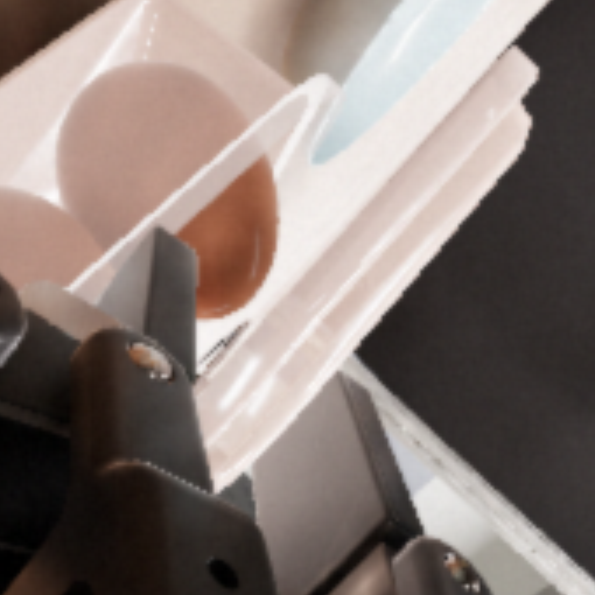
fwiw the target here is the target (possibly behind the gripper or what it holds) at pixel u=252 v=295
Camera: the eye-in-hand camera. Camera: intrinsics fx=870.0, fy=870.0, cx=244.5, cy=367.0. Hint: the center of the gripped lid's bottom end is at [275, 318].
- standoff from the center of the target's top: 6.5 mm
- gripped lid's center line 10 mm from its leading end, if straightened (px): [314, 354]
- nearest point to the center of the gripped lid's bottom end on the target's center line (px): [276, 318]
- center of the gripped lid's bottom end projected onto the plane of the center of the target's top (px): [250, 295]
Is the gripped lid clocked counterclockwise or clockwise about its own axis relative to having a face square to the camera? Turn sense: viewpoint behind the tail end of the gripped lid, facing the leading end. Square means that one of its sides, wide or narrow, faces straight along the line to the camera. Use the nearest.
clockwise
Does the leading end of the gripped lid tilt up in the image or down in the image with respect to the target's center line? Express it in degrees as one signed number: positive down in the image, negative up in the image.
1
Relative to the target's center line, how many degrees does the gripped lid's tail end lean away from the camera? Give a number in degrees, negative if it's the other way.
0
